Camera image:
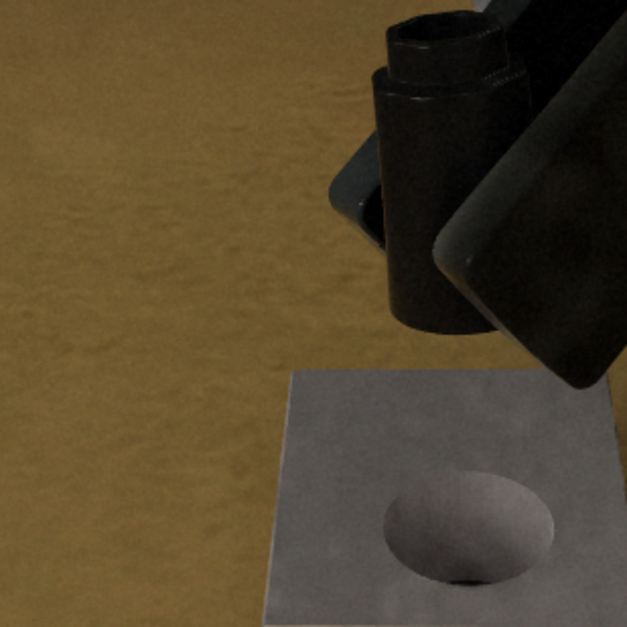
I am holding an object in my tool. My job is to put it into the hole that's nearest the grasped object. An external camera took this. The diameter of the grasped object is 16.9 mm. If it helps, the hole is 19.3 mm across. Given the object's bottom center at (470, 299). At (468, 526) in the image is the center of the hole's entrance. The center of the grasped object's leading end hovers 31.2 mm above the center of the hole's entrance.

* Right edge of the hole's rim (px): (554, 527)
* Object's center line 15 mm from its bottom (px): (457, 163)
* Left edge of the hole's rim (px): (383, 524)
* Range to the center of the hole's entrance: 19.0 cm
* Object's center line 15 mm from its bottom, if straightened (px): (470, 172)
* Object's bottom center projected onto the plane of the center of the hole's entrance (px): (470, 527)
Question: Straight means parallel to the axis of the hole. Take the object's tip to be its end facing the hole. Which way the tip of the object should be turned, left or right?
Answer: It should be turned to the left.
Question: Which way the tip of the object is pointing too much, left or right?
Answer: It points too much to the right.
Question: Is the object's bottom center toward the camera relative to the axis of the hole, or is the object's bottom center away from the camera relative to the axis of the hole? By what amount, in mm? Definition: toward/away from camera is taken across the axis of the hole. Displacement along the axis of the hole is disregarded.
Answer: 0.3 mm toward
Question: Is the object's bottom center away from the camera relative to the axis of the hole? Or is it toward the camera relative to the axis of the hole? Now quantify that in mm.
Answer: 0.3 mm toward
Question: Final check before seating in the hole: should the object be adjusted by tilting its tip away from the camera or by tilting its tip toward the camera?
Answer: It should be adjusted by tilting its tip 9° away from the camera.
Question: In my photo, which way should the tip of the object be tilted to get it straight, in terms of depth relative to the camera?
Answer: Away from the camera
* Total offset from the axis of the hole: 0.4 mm
